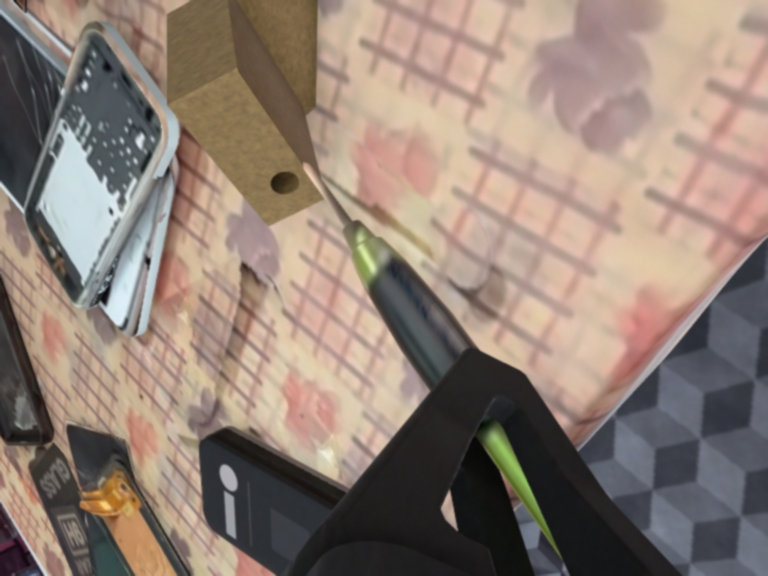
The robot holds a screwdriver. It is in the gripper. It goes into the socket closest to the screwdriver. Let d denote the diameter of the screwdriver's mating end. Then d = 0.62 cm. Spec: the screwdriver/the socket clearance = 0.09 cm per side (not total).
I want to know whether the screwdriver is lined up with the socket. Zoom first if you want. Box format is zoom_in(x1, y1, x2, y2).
zoom_in(210, 90, 380, 260)
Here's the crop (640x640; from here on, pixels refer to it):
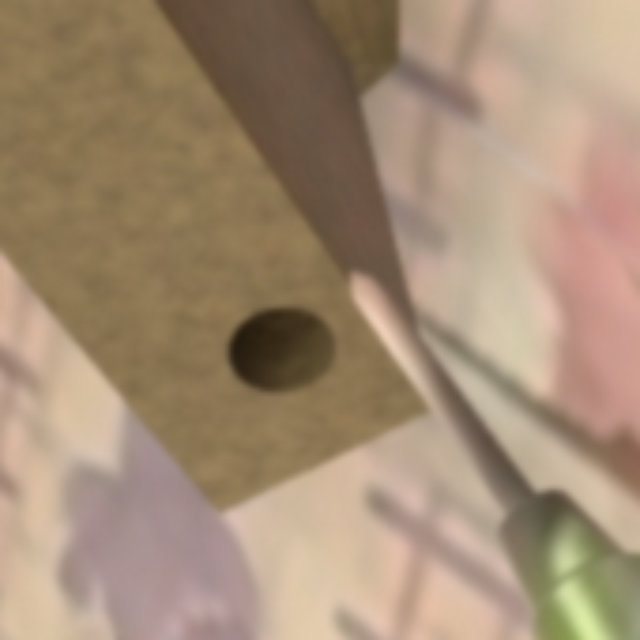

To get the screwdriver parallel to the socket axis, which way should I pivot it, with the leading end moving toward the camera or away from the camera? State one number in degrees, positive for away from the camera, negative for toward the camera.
8

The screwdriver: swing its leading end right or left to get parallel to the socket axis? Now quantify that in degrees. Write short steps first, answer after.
Leading end at [353, 272]
30 mm back along its center line: [557, 554]
If it were straight, that would be at [418, 554]
The difference has a component of 139.5 px right
At about 15.25 px/mm, that's 139.5 / 15.25 = 9.1 mm
Its back end leans asin(9.1 / 30) = 18° that way, so its leading end points left
=> right, 18°

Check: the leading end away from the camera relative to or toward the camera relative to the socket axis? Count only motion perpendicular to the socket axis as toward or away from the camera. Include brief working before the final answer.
Leading end at [353, 272], socket at [282, 350]
Gap along the axis ≈ 2.0 mm
Pushed straight in, it lands at [350, 255]
Its miss has a component of 80.8 px toward the camera
Scale that way ≈ 10.86 px/mm
Offset = 80.8 / 10.86 = 7.4 mm
=> toward
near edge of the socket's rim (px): [272, 308]
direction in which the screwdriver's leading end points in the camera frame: [-0.51, -0.72, 0.47]
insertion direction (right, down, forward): [-0.22, -0.73, 0.64]
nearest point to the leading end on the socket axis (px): [285, 367]
